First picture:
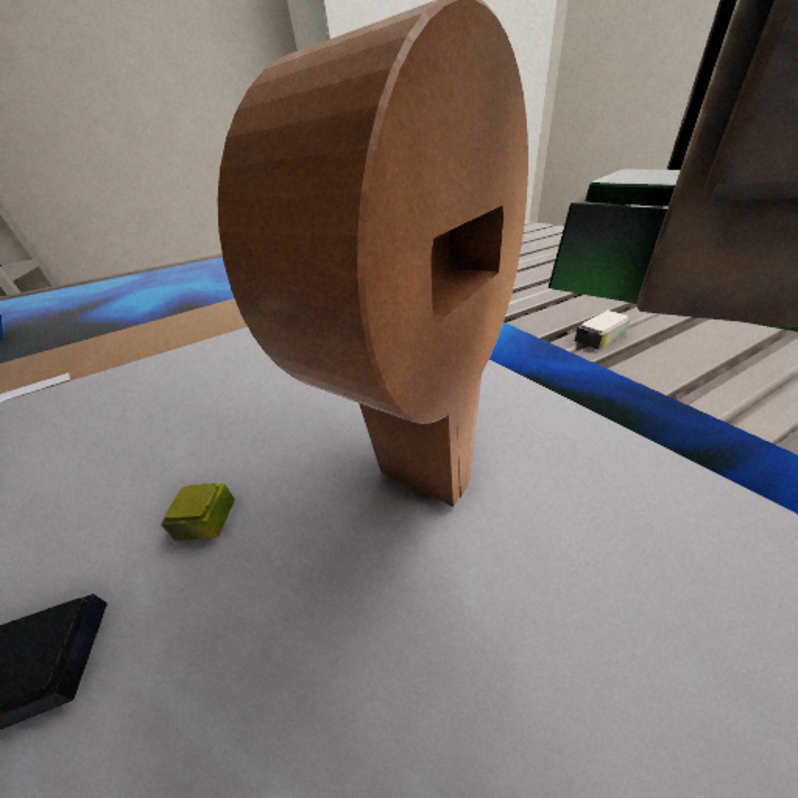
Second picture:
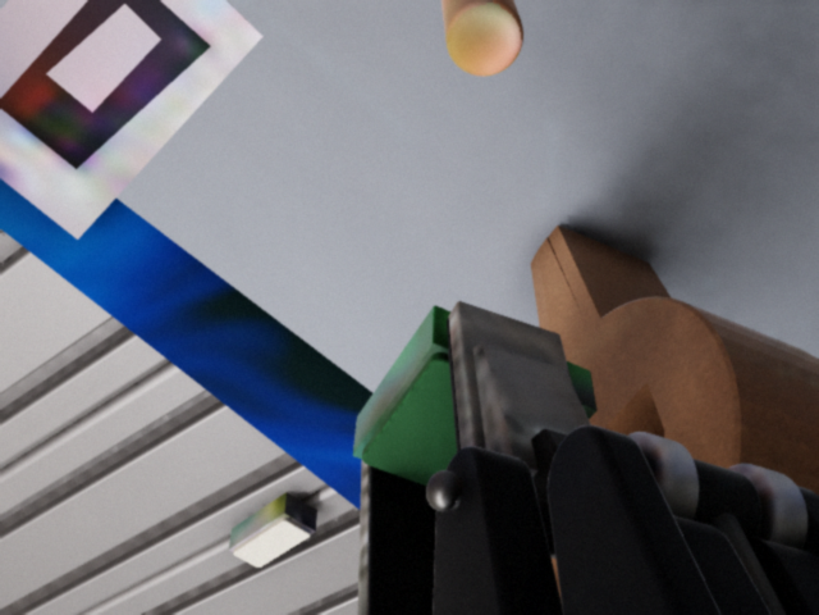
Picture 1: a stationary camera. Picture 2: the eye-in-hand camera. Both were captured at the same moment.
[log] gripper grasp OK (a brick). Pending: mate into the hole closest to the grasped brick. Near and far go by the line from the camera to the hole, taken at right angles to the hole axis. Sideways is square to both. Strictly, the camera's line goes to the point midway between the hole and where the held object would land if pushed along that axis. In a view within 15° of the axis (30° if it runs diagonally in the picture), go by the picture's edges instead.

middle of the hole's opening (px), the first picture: (472, 259)
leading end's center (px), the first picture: (585, 220)
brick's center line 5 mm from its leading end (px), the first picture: (623, 223)
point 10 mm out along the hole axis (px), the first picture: (519, 262)
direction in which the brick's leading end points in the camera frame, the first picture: [-0.83, -0.33, 0.46]
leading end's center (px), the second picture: (545, 447)
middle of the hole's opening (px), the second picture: (604, 465)
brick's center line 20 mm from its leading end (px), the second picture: (450, 410)
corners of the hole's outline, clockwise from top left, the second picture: (646, 381), (668, 440), (564, 545), (551, 486)
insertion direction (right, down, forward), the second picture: [0.90, 0.32, 0.30]
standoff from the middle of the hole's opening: 21.3 mm
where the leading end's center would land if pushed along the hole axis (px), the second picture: (639, 476)
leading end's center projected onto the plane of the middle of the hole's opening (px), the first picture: (455, 220)
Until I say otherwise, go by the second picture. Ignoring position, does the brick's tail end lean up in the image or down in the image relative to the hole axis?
up
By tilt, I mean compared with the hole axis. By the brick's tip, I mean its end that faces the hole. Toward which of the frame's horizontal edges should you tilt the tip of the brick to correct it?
Toward the top edge
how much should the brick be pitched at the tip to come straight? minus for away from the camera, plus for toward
-2°
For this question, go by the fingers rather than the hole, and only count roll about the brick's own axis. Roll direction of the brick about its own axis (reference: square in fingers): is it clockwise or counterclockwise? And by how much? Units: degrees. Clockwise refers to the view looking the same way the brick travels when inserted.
0°
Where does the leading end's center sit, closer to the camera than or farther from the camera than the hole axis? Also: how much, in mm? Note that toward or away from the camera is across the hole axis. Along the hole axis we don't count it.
12.2 mm closer
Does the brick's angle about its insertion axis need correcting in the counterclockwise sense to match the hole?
Yes.
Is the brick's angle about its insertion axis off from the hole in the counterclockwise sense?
No.
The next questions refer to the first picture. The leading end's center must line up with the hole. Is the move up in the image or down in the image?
down
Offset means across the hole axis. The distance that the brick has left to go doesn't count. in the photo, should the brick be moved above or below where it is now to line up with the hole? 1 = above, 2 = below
2
